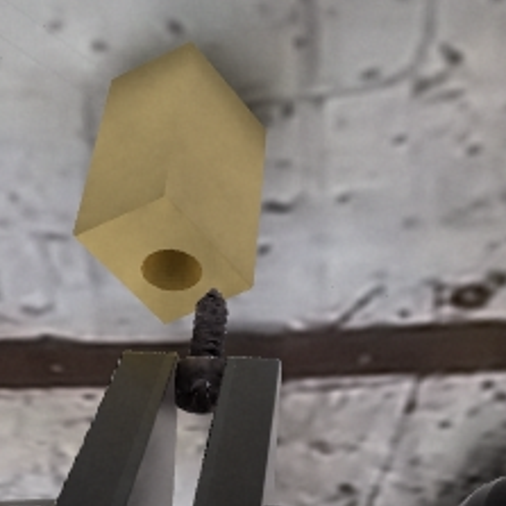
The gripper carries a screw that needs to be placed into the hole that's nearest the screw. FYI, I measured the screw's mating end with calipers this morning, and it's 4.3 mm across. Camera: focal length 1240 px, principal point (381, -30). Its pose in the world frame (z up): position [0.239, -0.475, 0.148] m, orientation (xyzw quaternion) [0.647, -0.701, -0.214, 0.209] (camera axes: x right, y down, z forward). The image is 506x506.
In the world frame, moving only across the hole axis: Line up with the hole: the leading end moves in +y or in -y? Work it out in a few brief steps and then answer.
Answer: Move right ≈ -5.9 mm, along [-0.25, -0.97, 0.00]
Move away from the camera ≈ 2.2 mm, along [-0.97, 0.25, 0.00]
y: -5.9 × -0.97 + 2.2 × 0.25 = 6.3 mm
Final answer: +y
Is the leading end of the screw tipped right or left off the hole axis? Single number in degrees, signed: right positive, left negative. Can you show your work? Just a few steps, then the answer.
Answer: Leading end at (213, 291)
10 mm back along its center line: (205, 352)
If it were straight, that would be at (205, 353)
The difference has a component of 0.5 px left
At about 8.0 px/mm, that's 0.5 / 8.0 = 0.1 mm
Its tail end leans asin(0.1 / 10) = 1° that way, so its leading end points right
Final answer: 1
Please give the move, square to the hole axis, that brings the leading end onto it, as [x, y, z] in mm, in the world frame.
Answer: [-0.6, 6.2, 0.0]
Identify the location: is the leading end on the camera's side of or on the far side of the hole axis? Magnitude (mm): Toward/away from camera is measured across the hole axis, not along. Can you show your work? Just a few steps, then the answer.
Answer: Leading end at (213, 291), hole at (171, 270)
Gap along the axis ≈ 4.6 mm
Pushed straight in, it lands at (216, 264)
Its miss has a component of 11.0 px towards the camera
Scale that way ≈ 5.03 px/mm
Offset = 11.0 / 5.03 = 2.2 mm
Final answer: camera's side, 2.2 mm
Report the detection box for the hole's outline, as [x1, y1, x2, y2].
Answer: [141, 249, 202, 290]
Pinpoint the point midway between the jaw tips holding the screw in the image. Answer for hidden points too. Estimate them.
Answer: (200, 431)
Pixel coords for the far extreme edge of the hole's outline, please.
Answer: (169, 291)
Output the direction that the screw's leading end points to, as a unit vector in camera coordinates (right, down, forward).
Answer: [-0.01, -0.56, 0.83]
